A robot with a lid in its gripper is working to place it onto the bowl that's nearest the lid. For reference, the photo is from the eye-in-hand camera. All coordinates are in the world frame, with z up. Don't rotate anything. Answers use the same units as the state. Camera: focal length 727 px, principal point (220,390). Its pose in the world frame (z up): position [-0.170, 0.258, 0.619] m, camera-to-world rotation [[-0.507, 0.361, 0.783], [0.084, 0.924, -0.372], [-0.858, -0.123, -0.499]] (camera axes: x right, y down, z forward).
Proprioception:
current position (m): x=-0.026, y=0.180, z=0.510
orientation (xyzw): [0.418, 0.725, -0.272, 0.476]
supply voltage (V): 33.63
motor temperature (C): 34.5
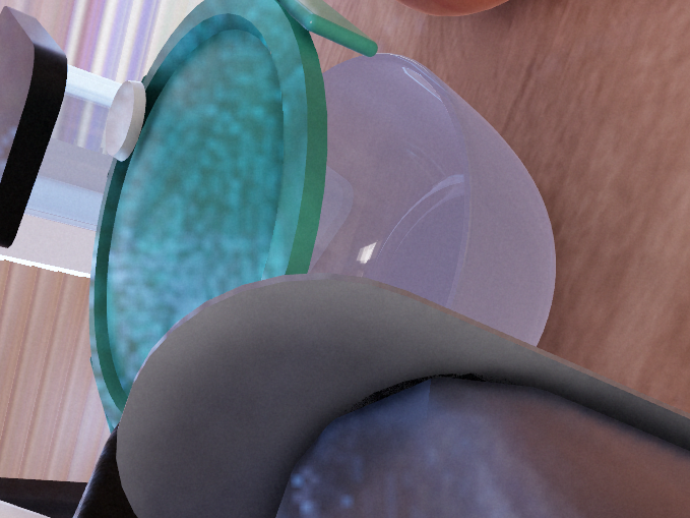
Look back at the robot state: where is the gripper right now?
x=-0.026, y=0.180, z=0.510
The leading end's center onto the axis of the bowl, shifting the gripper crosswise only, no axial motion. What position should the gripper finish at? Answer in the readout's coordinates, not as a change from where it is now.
x=-0.031, y=0.184, z=0.510
